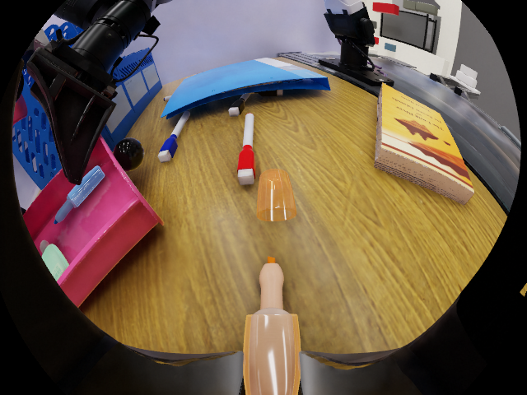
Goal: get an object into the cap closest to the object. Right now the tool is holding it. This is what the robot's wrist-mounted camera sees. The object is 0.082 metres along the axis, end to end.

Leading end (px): [271, 256]

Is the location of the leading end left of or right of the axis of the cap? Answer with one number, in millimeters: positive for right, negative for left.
-4.3

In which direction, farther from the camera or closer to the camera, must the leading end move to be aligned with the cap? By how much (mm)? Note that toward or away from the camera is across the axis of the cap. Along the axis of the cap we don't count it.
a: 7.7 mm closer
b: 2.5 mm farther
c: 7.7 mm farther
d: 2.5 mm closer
d

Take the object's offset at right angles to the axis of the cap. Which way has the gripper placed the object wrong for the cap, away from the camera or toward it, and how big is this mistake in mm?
Away from the camera, 2.5 mm.
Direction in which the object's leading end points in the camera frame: [0.01, -0.76, 0.66]
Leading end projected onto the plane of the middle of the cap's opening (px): [269, 217]
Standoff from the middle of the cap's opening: 26.3 mm
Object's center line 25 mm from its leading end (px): [271, 299]
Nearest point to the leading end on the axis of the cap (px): [278, 254]
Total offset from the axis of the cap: 5.0 mm
